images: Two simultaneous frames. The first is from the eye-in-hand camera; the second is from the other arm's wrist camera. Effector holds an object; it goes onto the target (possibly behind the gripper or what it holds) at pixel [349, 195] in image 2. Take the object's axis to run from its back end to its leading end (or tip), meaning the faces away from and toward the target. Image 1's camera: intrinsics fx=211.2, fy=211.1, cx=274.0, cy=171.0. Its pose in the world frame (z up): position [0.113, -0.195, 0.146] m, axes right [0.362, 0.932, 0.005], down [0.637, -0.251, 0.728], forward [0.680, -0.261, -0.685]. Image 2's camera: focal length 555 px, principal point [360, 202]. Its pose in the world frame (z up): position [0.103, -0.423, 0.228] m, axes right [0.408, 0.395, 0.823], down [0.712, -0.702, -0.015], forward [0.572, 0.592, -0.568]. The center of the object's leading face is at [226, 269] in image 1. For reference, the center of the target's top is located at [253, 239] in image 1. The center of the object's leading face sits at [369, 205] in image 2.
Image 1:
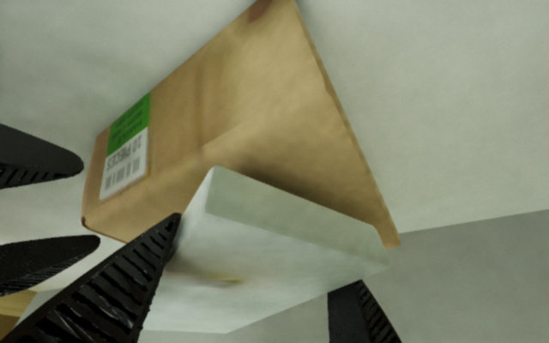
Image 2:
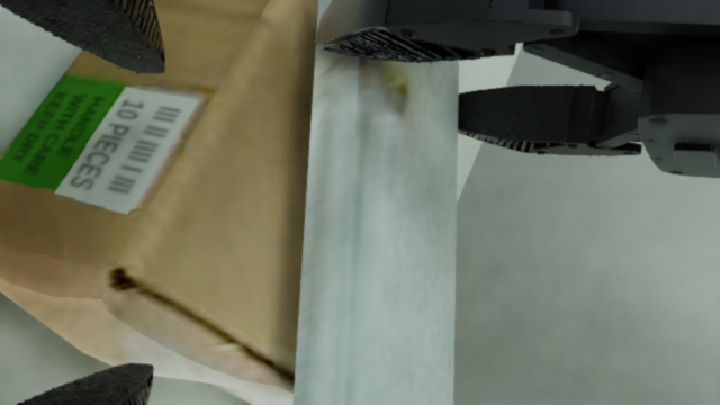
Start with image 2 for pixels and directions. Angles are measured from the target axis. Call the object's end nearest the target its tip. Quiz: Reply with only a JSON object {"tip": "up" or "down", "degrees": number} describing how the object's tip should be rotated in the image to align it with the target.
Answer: {"tip": "up", "degrees": 2}
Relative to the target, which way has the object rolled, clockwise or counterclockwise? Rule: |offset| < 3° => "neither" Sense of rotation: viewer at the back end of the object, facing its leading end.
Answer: Counterclockwise
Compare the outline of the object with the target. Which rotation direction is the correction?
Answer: Clockwise
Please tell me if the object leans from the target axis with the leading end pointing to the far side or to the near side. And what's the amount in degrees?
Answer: 1° to the near side
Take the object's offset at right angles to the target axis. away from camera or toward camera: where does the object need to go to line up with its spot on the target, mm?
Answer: away from camera, 16.8 mm
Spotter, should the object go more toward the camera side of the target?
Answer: No
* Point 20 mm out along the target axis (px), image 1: [251, 266]
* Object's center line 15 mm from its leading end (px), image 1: [223, 293]
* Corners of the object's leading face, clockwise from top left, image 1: [214, 161], [375, 225], [229, 306], [133, 297]
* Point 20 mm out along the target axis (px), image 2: [384, 194]
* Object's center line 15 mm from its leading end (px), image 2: [399, 203]
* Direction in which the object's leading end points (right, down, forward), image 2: [-0.84, 0.06, 0.55]
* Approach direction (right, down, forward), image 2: [-0.82, 0.02, 0.57]
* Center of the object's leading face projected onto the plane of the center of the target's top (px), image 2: [328, 206]
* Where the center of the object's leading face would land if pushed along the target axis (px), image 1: [230, 238]
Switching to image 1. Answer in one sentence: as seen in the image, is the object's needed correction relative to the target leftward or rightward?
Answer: Its needed correction is rightward.
